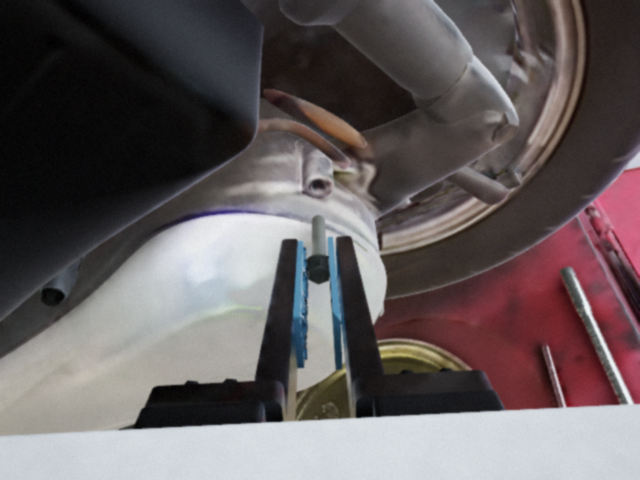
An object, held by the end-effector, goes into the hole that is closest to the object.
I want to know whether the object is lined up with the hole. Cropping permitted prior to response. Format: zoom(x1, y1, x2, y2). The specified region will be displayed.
zoom(250, 130, 400, 280)
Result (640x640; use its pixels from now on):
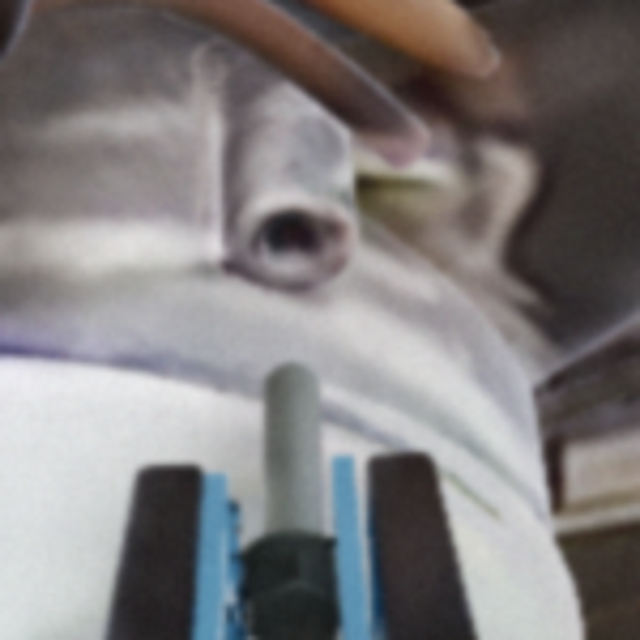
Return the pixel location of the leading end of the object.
(292, 384)
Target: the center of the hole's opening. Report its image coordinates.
(289, 245)
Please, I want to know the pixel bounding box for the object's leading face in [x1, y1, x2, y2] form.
[263, 359, 320, 408]
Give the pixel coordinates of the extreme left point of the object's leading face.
(263, 384)
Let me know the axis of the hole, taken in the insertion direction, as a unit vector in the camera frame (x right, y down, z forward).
[-0.03, -0.75, 0.66]
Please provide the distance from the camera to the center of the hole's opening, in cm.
23.1 cm
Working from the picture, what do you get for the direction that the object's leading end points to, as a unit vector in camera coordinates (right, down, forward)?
[-0.01, -0.57, 0.82]
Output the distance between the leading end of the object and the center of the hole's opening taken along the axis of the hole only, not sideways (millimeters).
17.9
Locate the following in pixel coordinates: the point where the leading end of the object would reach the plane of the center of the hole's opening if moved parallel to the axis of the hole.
(288, 266)
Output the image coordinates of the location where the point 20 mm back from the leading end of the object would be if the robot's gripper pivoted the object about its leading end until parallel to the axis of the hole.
(296, 531)
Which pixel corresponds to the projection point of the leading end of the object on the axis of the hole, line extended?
(293, 363)
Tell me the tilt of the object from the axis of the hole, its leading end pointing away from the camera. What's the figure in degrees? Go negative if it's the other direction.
14
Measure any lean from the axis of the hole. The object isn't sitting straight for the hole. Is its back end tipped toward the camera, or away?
Toward
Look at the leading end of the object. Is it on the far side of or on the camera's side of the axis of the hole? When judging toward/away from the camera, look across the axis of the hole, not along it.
far side
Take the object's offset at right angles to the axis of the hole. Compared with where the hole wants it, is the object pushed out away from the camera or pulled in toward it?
Pushed out
